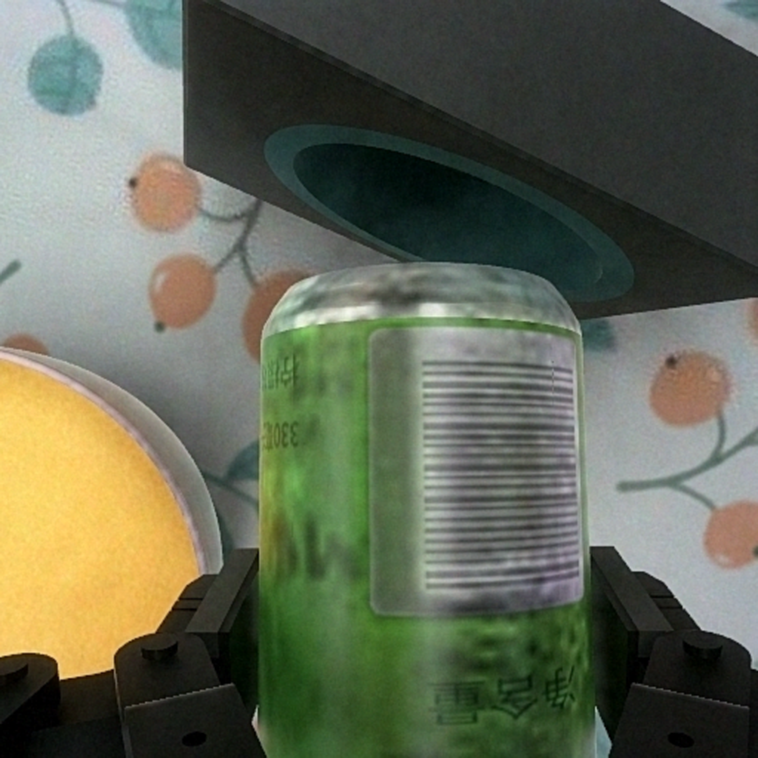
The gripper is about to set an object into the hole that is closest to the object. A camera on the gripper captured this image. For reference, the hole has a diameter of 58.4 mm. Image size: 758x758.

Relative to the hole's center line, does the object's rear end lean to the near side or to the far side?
Near side
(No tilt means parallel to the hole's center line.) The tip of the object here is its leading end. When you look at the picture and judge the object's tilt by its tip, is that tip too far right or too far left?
The tip is too far left.
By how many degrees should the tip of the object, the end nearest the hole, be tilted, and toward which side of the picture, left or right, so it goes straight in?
21° to the right
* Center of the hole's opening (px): (443, 225)
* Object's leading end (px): (419, 294)
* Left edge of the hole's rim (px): (293, 168)
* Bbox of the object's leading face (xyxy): [282, 260, 559, 319]
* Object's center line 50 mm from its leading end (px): (422, 573)
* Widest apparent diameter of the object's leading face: 277 px
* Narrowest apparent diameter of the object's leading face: 59 px
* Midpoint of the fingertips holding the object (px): (422, 600)
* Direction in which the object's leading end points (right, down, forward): [-0.01, -0.99, 0.11]
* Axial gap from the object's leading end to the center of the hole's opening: 13 mm
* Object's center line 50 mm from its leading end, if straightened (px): (320, 553)
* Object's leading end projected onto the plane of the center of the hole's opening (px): (444, 230)
